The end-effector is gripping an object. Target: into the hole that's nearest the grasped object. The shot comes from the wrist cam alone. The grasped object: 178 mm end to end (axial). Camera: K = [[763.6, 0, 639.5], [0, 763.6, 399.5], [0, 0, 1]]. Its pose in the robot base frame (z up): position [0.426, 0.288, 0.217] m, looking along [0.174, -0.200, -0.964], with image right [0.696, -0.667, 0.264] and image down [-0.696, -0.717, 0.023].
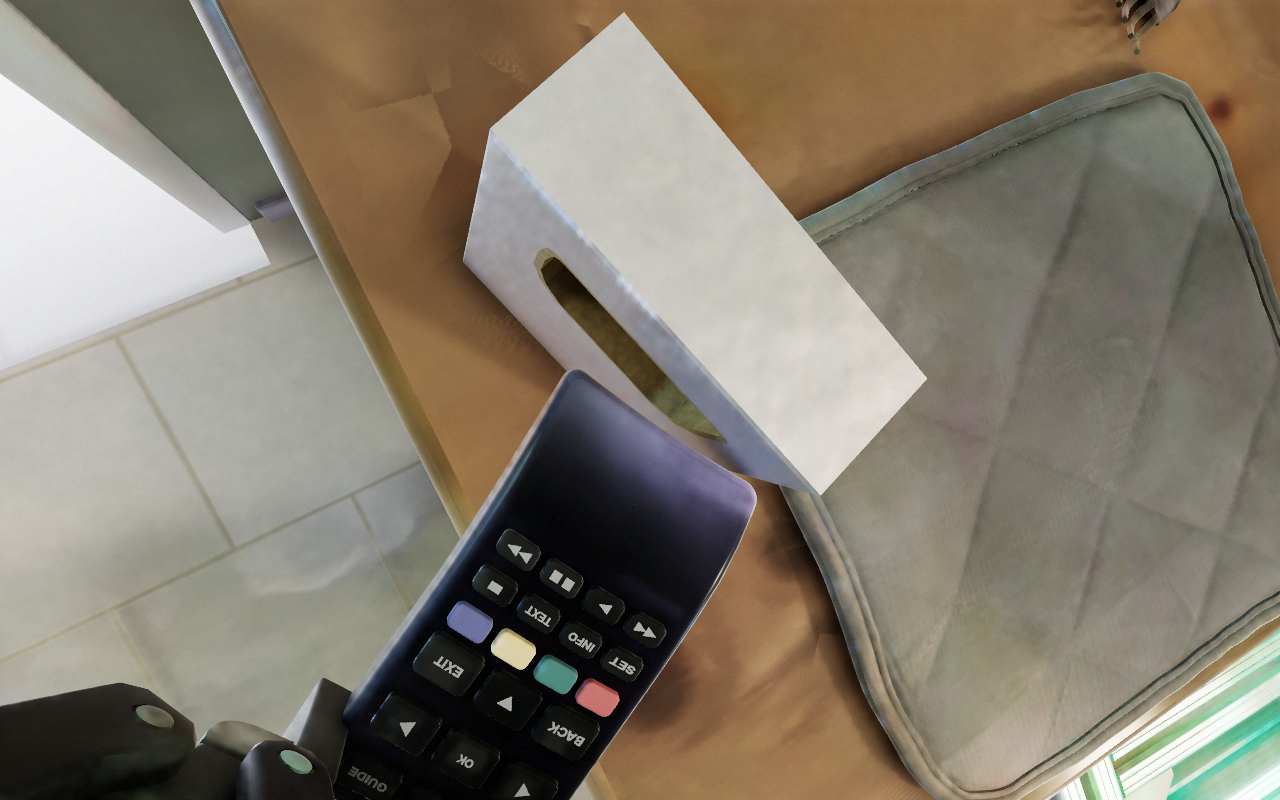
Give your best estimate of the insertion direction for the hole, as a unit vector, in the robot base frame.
[1.00, 0.00, 0.00]
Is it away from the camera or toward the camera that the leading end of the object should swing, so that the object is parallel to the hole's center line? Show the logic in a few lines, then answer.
If it were straight, the object would be seen about 80° from end-on
It's seen about 91° from end-on
Its back end leans 91 - 80 = 11° away from the camera, so its leading end points toward the camera
Answer: Away
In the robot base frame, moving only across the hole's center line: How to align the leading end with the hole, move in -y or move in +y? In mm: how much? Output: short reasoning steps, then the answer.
Move down in the image ≈ -16.3 mm, along [0.00, -0.98, 0.19]
Move away from the camera ≈ 1.9 mm, along [0.00, -0.19, -0.98]
y: -16.3 × -0.98 + 1.9 × -0.19 = 15.6 mm
Answer: 15.6 mm +y
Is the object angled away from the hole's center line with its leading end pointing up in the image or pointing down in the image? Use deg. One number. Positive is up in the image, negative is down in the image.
10
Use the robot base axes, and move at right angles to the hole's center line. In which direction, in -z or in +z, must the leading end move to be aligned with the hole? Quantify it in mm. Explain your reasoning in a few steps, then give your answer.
Move down in the image ≈ -16.3 mm, along [0.00, -0.98, 0.19]
Move away from the camera ≈ 1.9 mm, along [0.00, -0.19, -0.98]
z: -16.3 × 0.19 + 1.9 × -0.98 = -5.0 mm
Answer: 5.0 mm -z
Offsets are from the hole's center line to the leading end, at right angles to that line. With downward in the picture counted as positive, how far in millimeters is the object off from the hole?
+16.3 mm
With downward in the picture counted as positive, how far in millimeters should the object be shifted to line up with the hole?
-16.3 mm
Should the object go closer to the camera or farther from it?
Farther
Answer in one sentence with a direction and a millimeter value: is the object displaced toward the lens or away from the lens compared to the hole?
It is displaced 1.9 mm toward the lens.
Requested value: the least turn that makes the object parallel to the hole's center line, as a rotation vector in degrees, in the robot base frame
[0, 8, -12]
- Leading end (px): (666, 425)
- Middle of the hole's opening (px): (621, 350)
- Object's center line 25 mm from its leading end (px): (591, 532)
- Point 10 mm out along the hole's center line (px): (584, 386)
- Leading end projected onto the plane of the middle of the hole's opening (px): (682, 408)
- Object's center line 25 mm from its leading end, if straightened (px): (573, 519)
